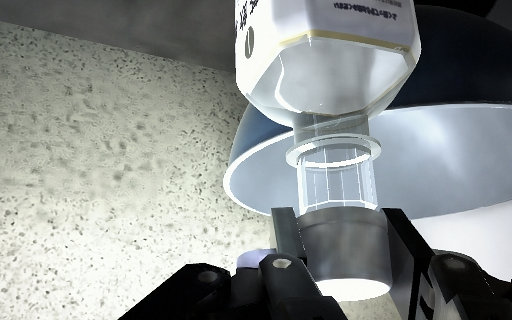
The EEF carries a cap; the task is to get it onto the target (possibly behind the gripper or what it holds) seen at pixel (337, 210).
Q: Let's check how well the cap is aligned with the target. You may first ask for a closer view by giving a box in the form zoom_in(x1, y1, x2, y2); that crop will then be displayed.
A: zoom_in(260, 180, 400, 320)
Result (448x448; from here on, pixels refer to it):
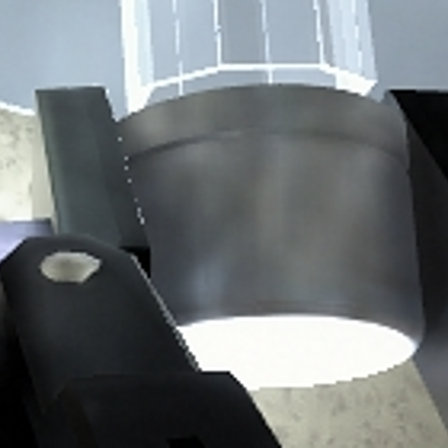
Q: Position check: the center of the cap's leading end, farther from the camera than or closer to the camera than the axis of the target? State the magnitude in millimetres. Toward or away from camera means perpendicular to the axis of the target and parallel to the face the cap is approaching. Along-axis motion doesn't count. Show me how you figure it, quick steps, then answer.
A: Leading end at (248, 143), target at (248, 98)
Gap along the axis ≈ 5.6 mm
Pushed straight on, it lands at (244, 90)
Its miss has a component of 8.2 px closer to the camera
Scale that way ≈ 2.39 px/mm
Offset = 8.2 / 2.39 = 3.4 mm
Answer: closer, 3.4 mm
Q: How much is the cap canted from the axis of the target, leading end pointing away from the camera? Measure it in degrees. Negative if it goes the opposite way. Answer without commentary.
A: 9
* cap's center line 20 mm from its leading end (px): (265, 338)
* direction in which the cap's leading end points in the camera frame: [0.00, -0.87, 0.49]
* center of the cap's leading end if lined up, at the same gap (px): (253, 150)
